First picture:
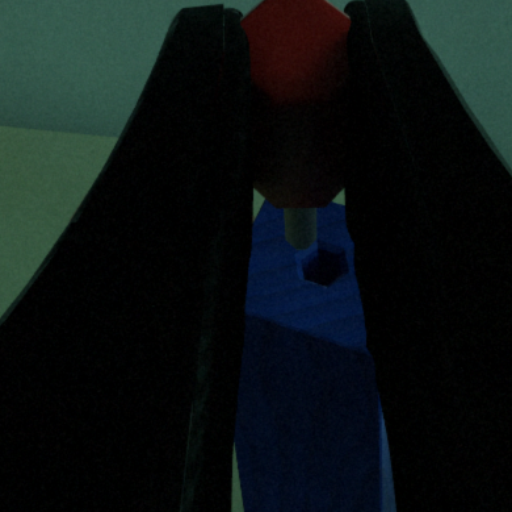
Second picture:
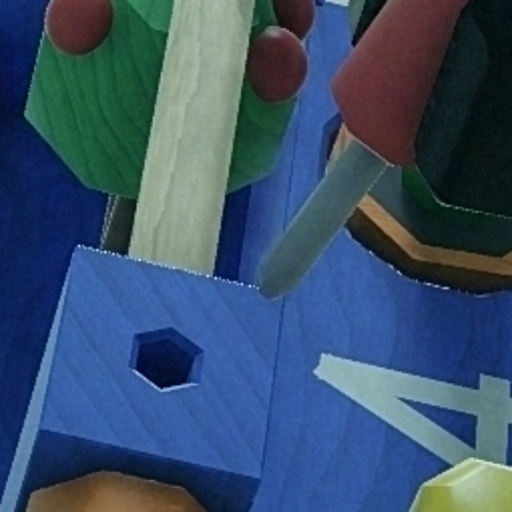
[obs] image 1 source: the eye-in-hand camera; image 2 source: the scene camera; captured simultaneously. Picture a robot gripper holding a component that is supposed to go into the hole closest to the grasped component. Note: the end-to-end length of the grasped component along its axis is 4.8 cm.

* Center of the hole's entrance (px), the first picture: [322, 263]
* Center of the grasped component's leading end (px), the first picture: [301, 242]
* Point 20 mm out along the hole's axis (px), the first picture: [316, 165]
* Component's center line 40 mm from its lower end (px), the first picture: [296, 85]
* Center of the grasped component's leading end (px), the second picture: [266, 292]
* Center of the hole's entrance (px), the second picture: [166, 358]
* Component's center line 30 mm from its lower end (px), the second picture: [424, 77]
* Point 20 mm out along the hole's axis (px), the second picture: [210, 229]
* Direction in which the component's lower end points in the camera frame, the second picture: [-0.47, 0.67, 0.58]
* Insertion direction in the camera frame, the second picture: [-0.23, 0.66, 0.71]
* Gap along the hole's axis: 13.0 mm
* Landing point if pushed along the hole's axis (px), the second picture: [235, 373]
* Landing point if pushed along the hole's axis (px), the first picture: [305, 304]
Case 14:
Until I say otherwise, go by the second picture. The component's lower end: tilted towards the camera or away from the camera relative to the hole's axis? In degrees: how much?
Towards, 9.4 deg
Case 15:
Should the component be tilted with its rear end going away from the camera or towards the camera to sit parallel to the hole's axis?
Towards
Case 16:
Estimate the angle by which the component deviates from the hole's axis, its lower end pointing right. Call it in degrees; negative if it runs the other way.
-12.6
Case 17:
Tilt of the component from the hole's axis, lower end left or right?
Left
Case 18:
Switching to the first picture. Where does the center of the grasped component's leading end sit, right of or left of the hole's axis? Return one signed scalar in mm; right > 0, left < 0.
-2.7
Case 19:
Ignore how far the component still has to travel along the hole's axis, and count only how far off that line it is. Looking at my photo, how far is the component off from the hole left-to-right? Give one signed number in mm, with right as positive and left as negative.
-2.7 mm
